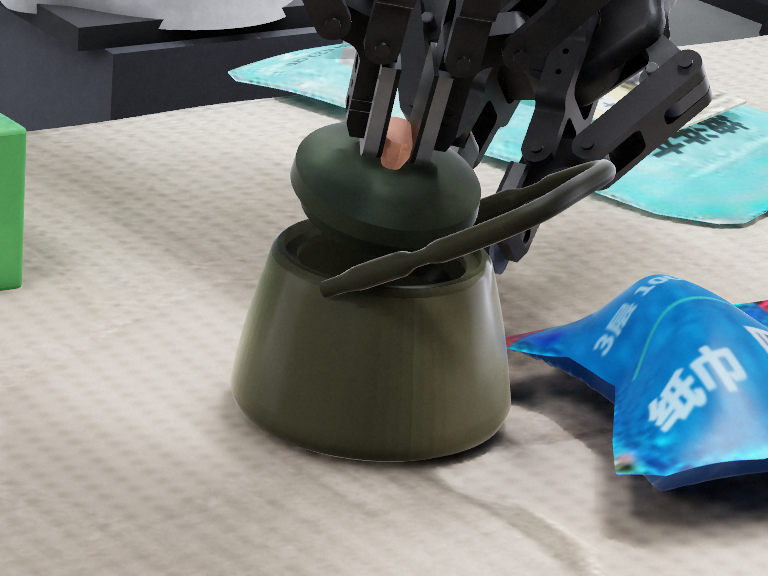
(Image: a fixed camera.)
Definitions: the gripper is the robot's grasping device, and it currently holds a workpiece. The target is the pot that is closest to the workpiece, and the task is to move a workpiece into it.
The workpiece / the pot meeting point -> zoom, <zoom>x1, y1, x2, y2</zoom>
<zoom>190, 10, 600, 420</zoom>
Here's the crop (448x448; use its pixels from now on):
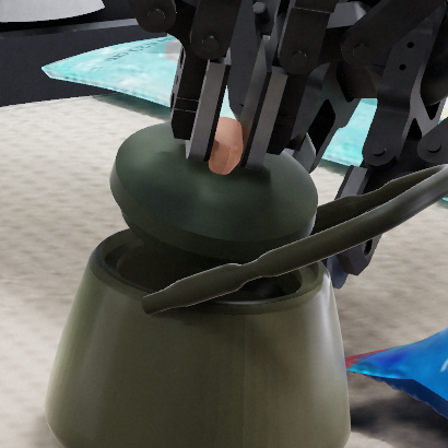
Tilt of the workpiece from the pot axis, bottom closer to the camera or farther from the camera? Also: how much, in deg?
Farther, 14°
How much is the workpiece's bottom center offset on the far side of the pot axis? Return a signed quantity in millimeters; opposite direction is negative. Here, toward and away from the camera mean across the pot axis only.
3.6
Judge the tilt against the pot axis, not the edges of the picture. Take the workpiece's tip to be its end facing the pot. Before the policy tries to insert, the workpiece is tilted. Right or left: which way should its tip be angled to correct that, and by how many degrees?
Right, 8 degrees
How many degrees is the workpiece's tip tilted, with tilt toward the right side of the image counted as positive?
-8°
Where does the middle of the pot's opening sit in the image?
(210, 260)
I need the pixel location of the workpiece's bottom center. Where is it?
(207, 218)
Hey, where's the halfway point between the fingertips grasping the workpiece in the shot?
(226, 130)
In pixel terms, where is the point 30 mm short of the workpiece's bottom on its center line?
(227, 140)
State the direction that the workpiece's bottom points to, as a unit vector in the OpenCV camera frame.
[-0.21, 0.79, 0.57]
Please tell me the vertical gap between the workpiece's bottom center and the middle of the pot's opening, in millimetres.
12.9 mm
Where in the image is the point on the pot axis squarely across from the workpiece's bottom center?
(214, 222)
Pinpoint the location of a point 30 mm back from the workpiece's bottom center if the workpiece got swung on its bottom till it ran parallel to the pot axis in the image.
(214, 128)
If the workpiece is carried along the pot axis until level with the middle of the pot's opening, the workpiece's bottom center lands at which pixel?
(203, 256)
